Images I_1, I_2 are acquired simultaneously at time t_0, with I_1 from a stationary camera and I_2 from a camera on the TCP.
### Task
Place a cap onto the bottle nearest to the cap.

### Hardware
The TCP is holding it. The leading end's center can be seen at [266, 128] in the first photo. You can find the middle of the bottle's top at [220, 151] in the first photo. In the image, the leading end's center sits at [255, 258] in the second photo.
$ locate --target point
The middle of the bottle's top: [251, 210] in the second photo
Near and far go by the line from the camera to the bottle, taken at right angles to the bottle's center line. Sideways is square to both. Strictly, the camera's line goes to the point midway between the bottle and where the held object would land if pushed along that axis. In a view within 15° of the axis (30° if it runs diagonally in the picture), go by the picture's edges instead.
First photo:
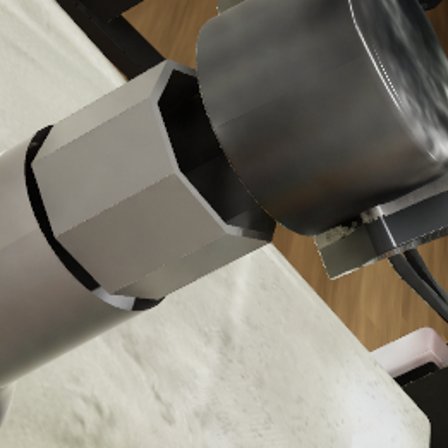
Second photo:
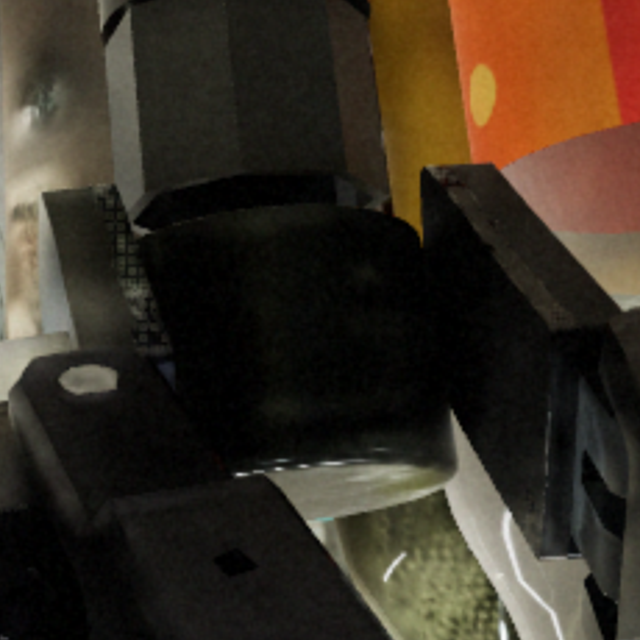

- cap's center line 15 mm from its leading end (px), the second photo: [277, 402]
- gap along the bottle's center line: 6.2 mm
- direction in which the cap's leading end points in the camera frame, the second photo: [-0.08, -0.91, 0.40]
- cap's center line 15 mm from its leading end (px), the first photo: [357, 85]
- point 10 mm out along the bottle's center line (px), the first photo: [278, 120]
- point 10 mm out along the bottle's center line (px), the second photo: [261, 302]
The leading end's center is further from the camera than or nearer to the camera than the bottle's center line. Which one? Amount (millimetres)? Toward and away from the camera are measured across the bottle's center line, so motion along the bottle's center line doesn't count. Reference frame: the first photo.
3.7 mm further
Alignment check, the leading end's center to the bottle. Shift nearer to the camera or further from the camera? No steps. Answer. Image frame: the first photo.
nearer
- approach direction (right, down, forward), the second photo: [-0.04, -0.93, 0.37]
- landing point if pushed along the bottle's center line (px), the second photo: [249, 200]
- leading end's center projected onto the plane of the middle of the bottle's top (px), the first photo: [231, 147]
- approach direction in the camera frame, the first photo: [-0.87, 0.39, 0.30]
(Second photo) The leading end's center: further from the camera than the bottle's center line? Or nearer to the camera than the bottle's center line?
nearer
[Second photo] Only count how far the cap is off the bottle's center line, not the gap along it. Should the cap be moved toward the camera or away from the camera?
away from the camera
